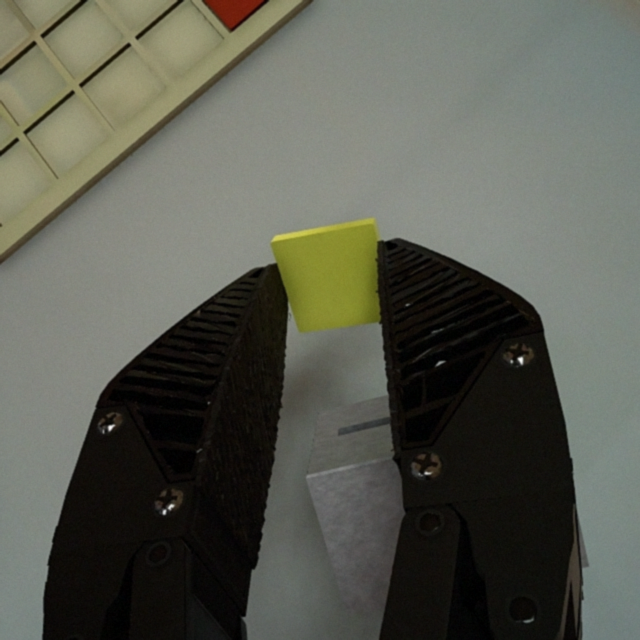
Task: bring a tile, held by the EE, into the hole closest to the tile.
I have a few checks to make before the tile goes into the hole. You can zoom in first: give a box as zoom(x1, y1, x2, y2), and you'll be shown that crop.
zoom(220, 190, 510, 480)
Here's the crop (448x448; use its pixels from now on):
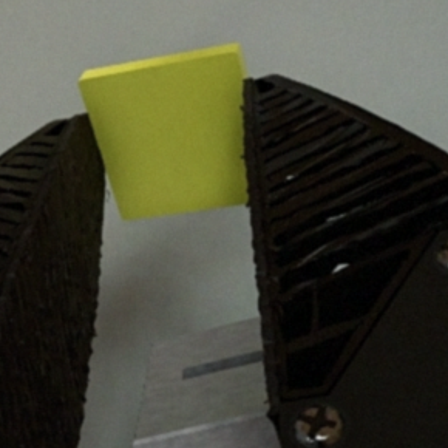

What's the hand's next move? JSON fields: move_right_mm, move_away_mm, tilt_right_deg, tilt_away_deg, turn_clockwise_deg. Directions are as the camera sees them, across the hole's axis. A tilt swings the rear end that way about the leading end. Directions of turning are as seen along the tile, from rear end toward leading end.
{"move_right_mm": 3.4, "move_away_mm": -2.6, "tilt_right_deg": 0, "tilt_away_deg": 15, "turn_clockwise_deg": -12}

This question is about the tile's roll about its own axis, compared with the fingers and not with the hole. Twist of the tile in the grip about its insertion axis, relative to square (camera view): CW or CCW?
CW

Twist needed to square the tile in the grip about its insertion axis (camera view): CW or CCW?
CCW
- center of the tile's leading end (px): (197, 205)
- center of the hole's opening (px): (261, 355)
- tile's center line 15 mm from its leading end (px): (174, 122)
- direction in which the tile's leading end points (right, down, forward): [0.26, 0.86, 0.44]
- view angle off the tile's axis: 63°

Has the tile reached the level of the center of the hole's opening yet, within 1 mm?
no
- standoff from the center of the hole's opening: 26.5 mm
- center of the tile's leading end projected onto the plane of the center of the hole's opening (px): (239, 355)
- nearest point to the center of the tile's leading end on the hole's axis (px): (219, 203)
